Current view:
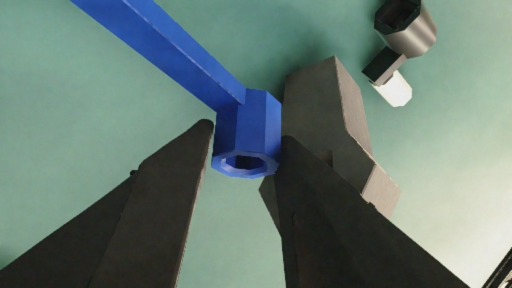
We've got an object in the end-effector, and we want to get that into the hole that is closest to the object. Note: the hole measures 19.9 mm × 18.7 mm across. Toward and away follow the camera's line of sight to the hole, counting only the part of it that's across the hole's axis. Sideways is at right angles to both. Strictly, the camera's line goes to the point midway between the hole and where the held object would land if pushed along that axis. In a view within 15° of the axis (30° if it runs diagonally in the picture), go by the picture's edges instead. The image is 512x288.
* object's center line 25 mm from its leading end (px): (208, 108)
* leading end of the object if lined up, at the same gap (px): (255, 139)
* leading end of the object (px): (264, 146)
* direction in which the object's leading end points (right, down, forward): [0.58, 0.39, 0.71]
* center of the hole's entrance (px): (310, 178)
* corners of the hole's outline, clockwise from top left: (289, 160), (332, 149), (334, 199), (289, 207)
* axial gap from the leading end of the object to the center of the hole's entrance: 35.0 mm
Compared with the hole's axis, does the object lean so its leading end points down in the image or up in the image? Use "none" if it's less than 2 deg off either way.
none
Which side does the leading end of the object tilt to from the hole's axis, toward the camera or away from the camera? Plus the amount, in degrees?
2 deg away
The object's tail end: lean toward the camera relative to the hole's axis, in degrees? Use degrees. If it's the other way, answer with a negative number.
2
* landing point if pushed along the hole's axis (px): (319, 185)
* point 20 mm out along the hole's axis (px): (281, 157)
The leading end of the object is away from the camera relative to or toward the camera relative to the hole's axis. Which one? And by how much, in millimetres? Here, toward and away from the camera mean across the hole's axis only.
5.3 mm toward
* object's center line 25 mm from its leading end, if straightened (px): (206, 106)
